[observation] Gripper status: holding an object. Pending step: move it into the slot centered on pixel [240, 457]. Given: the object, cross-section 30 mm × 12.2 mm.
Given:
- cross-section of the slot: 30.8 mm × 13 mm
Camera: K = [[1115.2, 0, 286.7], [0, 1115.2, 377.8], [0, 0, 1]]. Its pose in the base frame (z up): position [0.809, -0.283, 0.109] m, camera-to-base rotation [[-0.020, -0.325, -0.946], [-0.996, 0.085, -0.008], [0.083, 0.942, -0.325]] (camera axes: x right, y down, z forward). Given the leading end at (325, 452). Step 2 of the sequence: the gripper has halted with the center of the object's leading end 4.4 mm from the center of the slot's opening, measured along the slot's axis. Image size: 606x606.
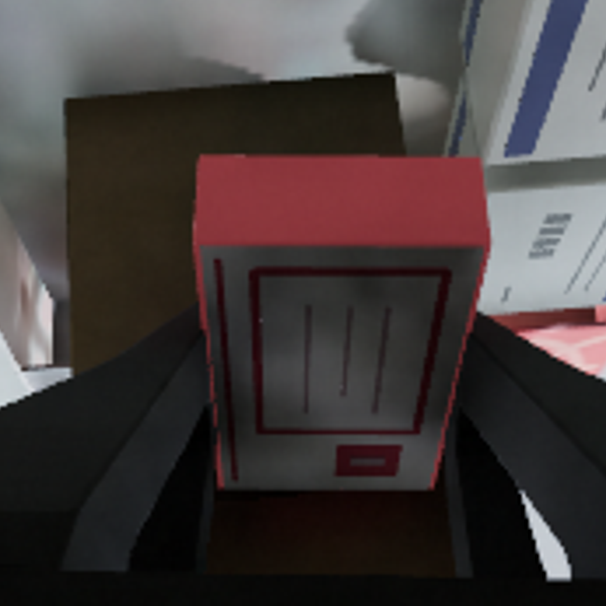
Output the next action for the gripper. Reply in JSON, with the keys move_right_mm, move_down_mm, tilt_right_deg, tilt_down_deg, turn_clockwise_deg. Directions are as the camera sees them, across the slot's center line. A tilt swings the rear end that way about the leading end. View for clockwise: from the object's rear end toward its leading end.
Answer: {"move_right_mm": -12.4, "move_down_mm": -0.5, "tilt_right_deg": -1, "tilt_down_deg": 14, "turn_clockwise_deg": -5}
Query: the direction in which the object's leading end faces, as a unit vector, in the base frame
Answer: [-0.97, 0.04, 0.25]
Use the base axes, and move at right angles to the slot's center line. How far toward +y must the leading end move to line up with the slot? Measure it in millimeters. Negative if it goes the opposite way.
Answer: 12
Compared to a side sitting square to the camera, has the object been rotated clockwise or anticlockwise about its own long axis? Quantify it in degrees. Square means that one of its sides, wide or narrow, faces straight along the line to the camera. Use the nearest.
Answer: 4.1° anticlockwise
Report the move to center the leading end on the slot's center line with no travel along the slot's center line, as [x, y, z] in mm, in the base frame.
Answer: [0.0, 12.3, -1.5]
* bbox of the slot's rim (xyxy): [133, 405, 349, 509]
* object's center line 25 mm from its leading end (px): (331, 352)
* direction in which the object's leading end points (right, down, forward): [0.00, 0.55, 0.84]
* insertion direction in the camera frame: [0.02, 0.32, 0.95]
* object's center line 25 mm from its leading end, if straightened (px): (328, 398)
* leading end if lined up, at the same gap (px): (238, 449)
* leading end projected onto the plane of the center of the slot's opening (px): (325, 459)
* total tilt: 14.4°
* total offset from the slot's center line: 12 mm
